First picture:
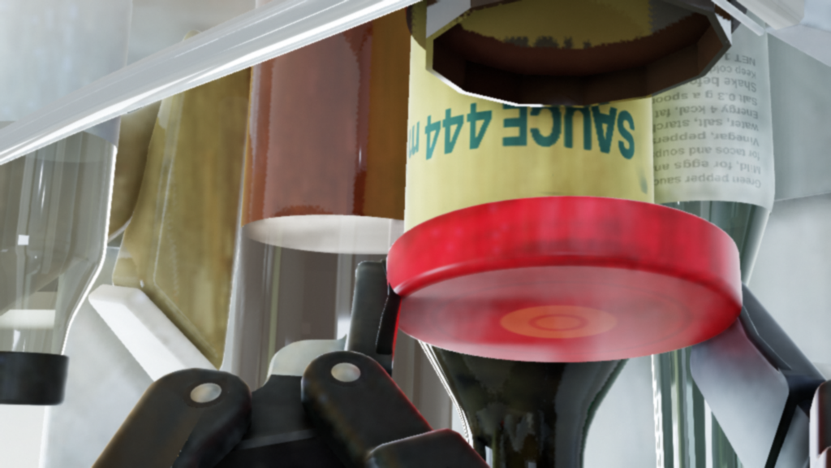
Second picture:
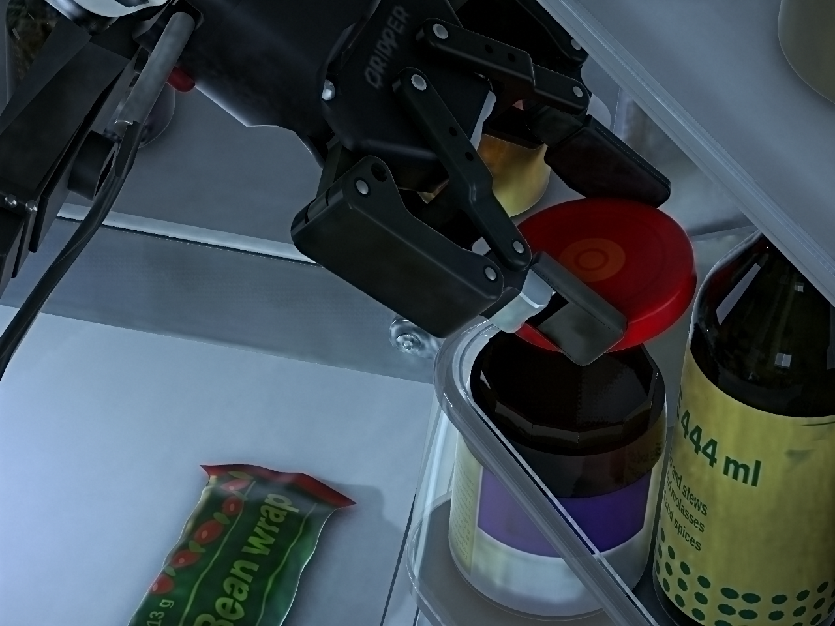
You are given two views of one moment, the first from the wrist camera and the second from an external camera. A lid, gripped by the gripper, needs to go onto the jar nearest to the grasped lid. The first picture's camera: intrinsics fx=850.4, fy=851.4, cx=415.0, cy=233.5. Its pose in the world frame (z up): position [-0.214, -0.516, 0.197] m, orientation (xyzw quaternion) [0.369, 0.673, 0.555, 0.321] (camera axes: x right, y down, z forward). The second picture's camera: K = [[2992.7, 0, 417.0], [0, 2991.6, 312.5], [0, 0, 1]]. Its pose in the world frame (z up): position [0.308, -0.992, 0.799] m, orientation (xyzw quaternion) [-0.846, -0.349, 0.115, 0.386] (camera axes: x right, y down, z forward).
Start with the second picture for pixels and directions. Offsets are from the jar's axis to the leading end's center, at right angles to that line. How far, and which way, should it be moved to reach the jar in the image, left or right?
3.9 mm left

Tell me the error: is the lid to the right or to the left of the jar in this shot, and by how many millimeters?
To the right, 3.9 millimeters

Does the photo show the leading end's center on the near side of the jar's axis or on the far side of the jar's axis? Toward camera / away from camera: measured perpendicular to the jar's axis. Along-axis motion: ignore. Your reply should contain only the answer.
near side

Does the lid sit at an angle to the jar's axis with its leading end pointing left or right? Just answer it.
right

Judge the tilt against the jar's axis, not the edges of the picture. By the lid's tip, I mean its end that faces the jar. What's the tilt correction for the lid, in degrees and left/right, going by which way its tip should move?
12° left

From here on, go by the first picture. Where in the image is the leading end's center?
(557, 266)

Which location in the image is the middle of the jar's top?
(571, 59)

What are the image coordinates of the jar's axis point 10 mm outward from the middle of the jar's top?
(571, 109)

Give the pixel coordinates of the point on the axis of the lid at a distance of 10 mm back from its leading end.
(558, 317)

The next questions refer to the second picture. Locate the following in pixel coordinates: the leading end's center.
(594, 286)

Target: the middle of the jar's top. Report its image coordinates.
(569, 369)

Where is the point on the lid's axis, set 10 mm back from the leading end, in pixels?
(591, 262)

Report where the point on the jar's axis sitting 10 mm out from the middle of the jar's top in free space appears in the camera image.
(573, 346)

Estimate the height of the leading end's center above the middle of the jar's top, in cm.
3.93 cm

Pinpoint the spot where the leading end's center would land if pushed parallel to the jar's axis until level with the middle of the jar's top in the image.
(580, 376)

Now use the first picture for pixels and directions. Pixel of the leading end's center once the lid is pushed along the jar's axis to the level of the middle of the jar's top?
(555, 67)

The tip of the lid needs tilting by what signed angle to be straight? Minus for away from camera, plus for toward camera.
+12°

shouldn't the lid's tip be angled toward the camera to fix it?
yes
